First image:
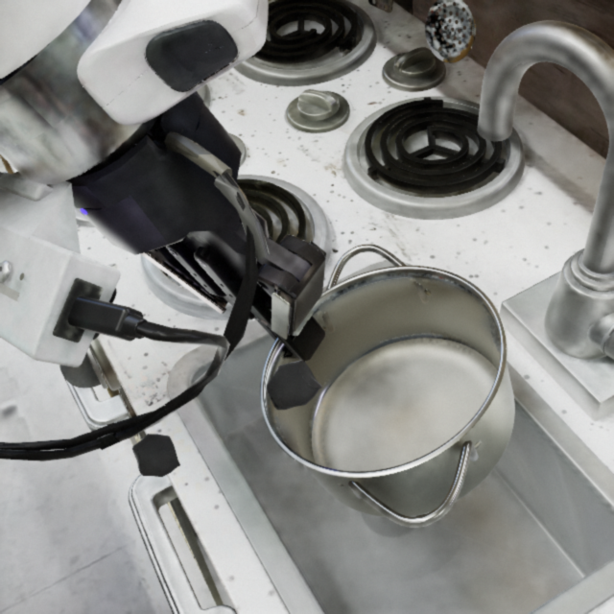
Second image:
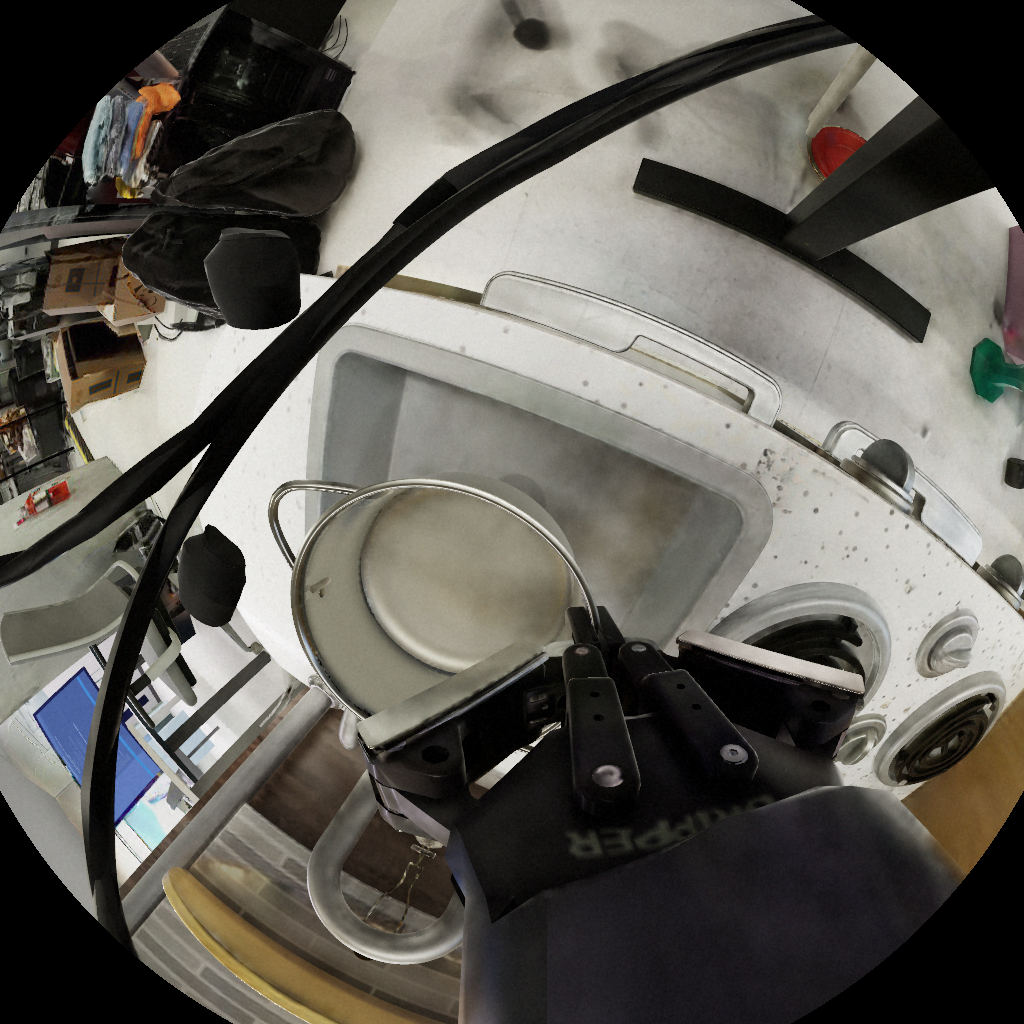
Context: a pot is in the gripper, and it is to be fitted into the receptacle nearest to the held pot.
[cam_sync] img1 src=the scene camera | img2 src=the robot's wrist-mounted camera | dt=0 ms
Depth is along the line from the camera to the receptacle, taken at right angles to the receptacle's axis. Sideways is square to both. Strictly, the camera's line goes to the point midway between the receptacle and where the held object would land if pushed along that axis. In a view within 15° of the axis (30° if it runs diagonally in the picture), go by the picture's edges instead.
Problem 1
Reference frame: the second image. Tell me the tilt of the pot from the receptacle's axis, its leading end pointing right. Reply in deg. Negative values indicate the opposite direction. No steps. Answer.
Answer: -5

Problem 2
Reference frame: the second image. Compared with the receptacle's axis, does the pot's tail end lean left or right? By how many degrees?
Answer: Right, 5°

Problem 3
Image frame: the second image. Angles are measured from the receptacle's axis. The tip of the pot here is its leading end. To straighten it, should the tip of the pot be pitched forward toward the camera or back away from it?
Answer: The tip should be pitched forward toward the camera.

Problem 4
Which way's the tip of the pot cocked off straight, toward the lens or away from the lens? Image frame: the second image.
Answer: Away

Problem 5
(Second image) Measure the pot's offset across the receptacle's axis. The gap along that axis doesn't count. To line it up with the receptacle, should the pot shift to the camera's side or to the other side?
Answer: the camera's side

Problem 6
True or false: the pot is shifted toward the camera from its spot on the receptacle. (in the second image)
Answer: False
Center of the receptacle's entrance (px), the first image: (390, 449)
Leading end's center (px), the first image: (409, 425)
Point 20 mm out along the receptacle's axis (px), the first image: (389, 430)
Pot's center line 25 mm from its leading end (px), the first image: (397, 401)
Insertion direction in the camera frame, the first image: [0.09, 0.65, 0.75]
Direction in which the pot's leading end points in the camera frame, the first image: [0.36, 0.63, 0.69]
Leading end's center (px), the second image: (464, 581)
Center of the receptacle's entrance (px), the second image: (480, 550)
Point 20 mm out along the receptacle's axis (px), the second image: (464, 568)
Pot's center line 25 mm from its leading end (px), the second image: (453, 603)
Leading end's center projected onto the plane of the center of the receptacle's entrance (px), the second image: (474, 568)
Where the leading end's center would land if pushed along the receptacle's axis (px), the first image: (409, 438)
